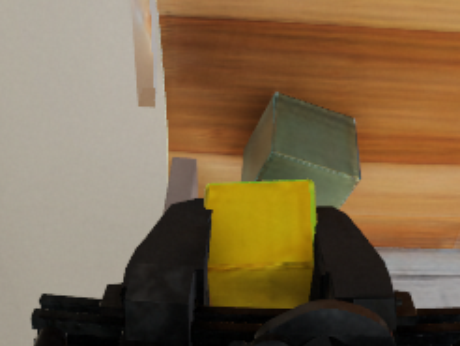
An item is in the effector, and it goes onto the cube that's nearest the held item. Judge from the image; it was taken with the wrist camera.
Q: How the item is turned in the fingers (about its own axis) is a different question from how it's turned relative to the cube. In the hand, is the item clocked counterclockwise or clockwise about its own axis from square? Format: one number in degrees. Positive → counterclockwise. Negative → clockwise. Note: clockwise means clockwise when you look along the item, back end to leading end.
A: +6

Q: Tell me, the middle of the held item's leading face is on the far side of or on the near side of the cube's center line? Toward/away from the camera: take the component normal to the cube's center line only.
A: near side

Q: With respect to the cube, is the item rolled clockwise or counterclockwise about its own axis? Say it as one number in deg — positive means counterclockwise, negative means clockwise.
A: +26

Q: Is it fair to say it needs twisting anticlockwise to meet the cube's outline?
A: No

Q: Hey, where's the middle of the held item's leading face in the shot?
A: (262, 214)

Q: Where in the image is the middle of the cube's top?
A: (298, 196)

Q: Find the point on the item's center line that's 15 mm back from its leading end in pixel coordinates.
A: (262, 257)

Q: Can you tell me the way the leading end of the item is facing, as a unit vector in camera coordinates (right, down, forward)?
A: [0.01, -0.59, 0.81]

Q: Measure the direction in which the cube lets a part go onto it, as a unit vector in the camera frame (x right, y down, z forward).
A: [0.03, -0.58, 0.81]

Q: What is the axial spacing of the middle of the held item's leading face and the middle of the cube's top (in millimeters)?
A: 21.6

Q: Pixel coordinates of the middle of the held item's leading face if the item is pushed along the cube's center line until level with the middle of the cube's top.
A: (265, 159)

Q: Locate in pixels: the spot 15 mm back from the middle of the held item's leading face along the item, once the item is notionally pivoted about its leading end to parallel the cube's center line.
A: (261, 256)

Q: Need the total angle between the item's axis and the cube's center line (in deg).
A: 1
